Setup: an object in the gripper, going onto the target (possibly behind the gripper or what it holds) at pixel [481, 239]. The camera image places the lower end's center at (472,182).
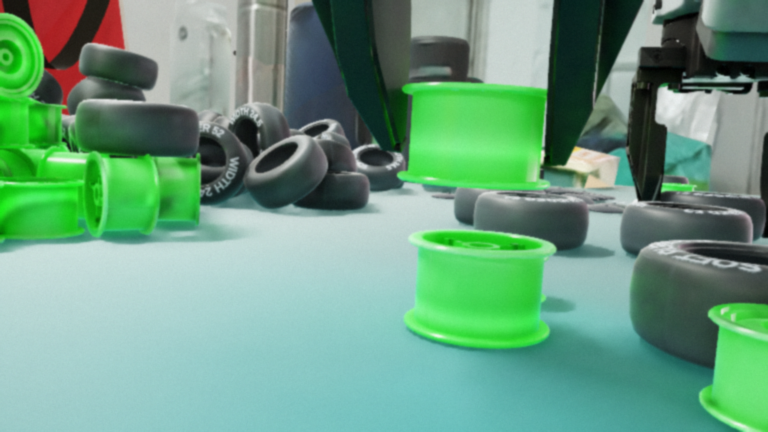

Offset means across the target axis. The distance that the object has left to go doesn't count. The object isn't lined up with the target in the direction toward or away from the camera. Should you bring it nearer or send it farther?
Farther

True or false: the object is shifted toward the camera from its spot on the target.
True

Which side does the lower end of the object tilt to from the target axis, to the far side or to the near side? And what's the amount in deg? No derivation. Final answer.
far side, 1°

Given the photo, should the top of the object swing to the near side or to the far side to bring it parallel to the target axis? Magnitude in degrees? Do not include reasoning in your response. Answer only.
far side, 1°
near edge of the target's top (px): (481,251)
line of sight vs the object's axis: 86°
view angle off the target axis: 82°
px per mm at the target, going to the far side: 0.6
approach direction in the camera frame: [-0.05, 0.99, 0.11]
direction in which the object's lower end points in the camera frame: [-0.05, 0.99, 0.13]
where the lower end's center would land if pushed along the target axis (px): (468,241)
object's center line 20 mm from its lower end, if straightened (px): (478,92)
